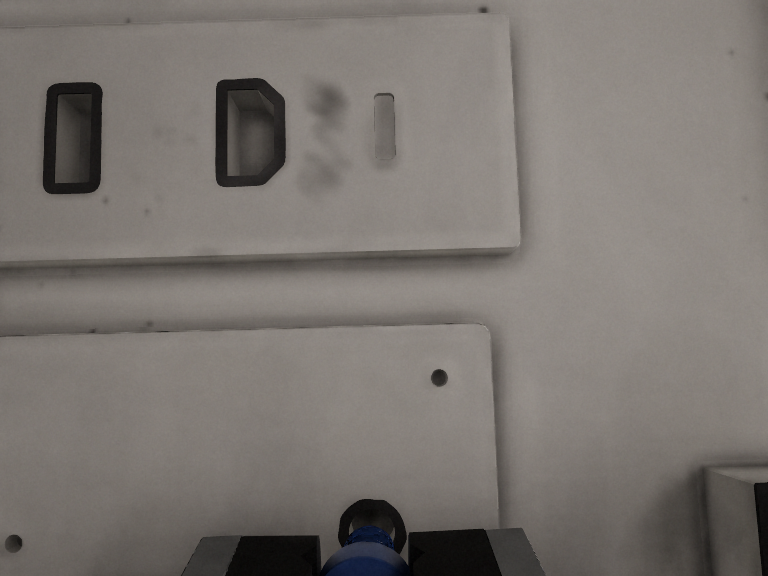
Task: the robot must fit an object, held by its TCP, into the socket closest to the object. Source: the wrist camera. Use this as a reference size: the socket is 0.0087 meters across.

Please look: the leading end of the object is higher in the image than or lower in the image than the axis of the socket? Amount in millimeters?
2 mm higher
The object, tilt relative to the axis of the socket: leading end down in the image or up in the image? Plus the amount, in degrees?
1.3° down
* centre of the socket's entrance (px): (371, 532)
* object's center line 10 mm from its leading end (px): (367, 568)
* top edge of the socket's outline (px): (371, 508)
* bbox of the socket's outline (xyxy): [348, 508, 395, 557]
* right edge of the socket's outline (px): (395, 532)
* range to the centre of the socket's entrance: 13.3 cm
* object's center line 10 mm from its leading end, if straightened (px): (367, 570)
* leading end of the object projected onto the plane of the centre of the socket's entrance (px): (372, 521)
